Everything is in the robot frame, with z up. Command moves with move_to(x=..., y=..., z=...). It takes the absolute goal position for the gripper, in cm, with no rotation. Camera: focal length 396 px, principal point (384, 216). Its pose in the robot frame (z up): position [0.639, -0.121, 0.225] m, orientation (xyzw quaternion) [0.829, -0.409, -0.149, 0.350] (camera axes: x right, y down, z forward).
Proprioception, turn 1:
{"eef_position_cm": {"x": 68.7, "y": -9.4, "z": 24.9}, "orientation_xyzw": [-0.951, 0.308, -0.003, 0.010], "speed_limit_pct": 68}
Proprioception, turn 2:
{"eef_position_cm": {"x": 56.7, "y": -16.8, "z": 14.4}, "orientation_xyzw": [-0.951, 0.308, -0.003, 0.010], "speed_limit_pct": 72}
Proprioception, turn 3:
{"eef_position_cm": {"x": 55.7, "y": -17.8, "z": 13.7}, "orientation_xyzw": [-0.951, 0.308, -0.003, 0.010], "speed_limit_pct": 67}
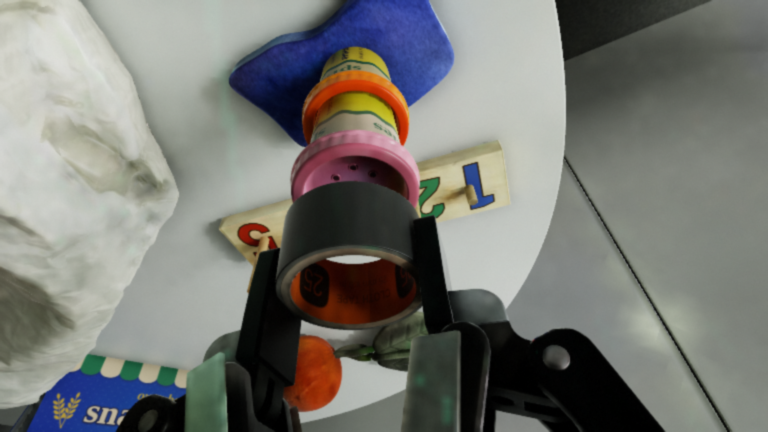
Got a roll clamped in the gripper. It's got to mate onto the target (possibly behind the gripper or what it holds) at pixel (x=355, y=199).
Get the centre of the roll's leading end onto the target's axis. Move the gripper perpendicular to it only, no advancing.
move_to(x=55.4, y=-18.0, z=13.7)
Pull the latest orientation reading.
[-0.951, 0.308, -0.003, 0.010]
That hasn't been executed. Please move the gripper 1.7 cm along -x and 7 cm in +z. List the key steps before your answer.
Now at {"x": 55.7, "y": -17.8, "z": 13.7}
Move by {"x": -1.7, "y": 0.0, "z": 7.0}
x: 55.7 - 1.7 = 54.0
y: -17.8 + 0.0 = -17.8
z: 13.7 + 7.0 = 20.7
Final answer: move_to(x=54.0, y=-17.8, z=20.7)
